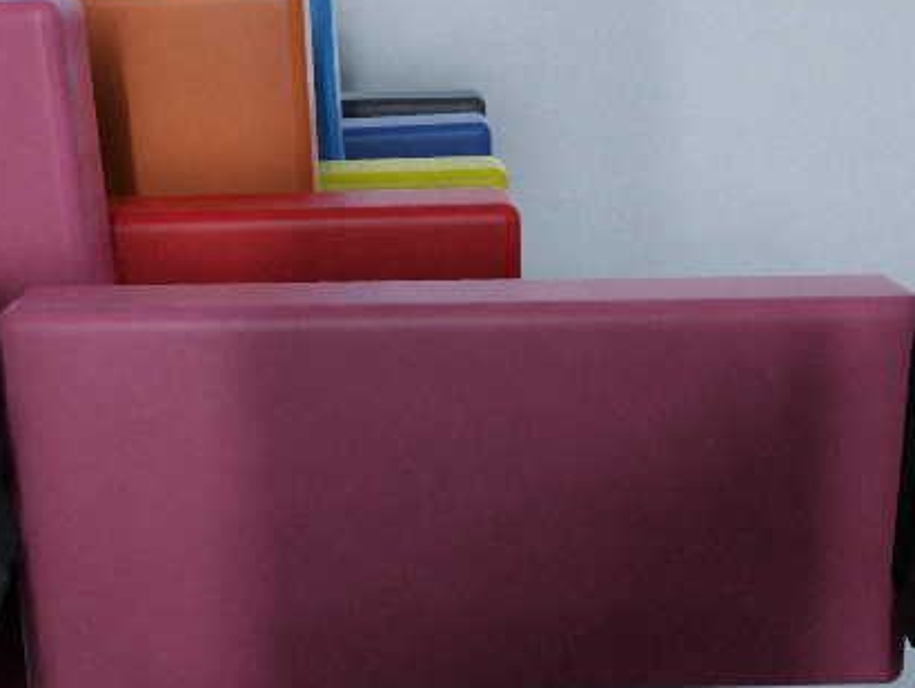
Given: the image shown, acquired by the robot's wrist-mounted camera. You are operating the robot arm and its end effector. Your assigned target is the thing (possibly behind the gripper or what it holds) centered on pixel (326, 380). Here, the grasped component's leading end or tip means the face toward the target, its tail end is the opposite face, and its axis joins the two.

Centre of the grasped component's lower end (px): (462, 464)
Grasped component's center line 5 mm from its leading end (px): (465, 498)
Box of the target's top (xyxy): [108, 202, 527, 545]
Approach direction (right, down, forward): [-0.03, -0.32, 0.95]
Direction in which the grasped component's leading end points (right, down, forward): [-0.02, -0.28, 0.96]
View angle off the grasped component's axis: 19°
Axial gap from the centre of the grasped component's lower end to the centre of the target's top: 10.2 mm
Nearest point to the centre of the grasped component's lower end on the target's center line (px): (315, 440)
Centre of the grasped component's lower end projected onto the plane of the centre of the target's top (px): (457, 401)
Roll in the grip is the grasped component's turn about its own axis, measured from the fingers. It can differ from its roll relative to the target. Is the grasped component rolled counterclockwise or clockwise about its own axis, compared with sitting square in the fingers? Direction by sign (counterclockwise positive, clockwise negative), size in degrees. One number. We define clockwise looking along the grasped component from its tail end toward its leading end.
1
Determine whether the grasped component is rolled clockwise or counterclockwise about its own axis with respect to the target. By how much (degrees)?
0°
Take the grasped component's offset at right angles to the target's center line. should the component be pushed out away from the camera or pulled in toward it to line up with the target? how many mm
pulled in toward the camera, 1.0 mm
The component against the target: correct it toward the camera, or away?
toward the camera
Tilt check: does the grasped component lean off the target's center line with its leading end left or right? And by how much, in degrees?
0°
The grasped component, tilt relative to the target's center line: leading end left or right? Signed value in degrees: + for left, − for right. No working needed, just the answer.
0
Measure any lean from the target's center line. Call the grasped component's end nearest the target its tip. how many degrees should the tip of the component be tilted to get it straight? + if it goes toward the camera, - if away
+2°
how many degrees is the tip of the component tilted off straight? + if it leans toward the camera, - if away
-2°
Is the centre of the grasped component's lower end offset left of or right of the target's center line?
Right
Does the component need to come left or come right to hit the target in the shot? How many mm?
Left, 7.6 mm
